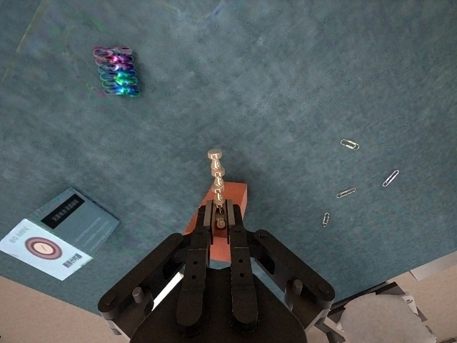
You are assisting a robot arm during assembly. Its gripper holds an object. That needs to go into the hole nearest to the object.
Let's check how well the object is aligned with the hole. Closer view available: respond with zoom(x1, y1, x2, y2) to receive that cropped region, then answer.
zoom(160, 170, 260, 270)
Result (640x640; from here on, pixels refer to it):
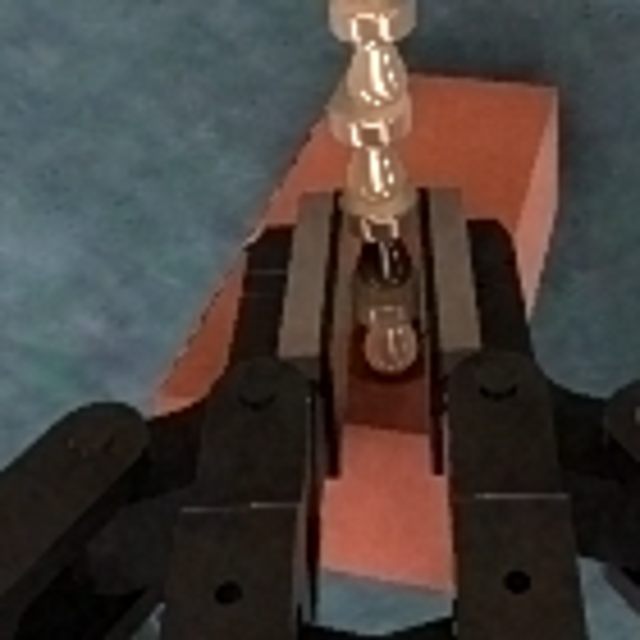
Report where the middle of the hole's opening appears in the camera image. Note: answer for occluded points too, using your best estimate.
(392, 347)
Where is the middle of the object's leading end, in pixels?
(392, 359)
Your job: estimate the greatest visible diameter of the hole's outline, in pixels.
97
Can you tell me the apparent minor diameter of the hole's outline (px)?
68
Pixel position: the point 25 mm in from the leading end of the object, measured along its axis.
(382, 236)
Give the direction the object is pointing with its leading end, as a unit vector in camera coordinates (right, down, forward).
[0.04, 0.88, 0.48]
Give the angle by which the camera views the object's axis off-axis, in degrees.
45
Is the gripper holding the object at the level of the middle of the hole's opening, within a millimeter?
Yes
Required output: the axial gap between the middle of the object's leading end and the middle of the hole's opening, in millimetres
0.2
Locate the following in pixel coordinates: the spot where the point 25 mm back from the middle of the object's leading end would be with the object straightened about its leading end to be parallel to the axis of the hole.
(383, 233)
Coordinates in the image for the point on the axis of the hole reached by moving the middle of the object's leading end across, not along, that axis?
(392, 346)
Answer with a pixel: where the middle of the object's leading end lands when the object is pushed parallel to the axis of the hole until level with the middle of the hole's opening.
(392, 360)
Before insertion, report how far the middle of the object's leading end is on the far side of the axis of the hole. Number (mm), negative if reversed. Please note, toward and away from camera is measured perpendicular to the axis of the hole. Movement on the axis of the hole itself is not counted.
-2.8
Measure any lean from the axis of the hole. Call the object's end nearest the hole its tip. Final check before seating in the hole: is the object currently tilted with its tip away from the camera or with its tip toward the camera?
It is tilted with its tip 2° away from the camera.
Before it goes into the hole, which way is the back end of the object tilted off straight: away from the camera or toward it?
The back end is tilted 2° toward the camera.
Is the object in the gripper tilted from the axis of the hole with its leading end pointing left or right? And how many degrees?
0°
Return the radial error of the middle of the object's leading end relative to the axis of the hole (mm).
2.9
